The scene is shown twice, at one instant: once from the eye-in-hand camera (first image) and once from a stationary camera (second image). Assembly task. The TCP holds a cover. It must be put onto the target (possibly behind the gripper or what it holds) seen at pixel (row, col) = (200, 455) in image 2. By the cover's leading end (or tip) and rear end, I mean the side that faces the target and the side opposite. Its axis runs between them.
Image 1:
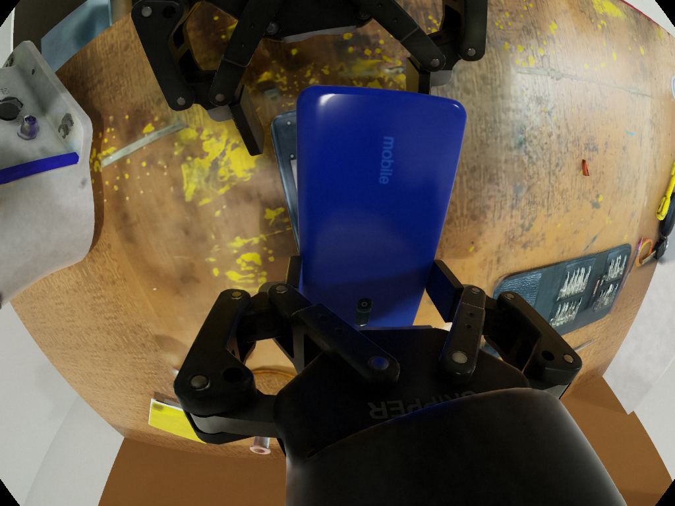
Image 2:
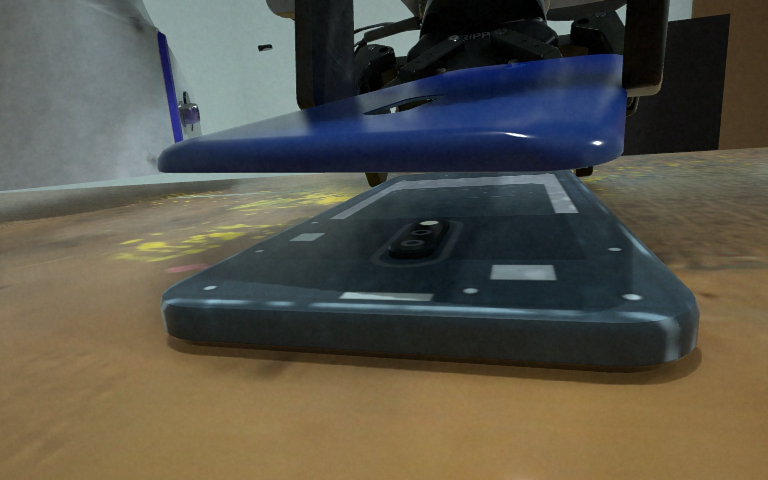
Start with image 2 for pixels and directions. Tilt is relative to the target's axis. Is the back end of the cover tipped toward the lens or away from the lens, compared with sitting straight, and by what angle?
Toward the lens, 8°
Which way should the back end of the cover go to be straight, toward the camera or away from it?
Away from the camera, by 8°.
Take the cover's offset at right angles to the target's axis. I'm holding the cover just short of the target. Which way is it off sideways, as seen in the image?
Right.
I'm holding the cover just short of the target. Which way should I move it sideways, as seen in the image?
Left.
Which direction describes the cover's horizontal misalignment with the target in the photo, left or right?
Right
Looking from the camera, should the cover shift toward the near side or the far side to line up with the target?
Near side
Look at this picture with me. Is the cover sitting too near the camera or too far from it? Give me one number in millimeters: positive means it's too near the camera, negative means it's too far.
-3.7 mm
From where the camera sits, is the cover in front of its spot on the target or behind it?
behind
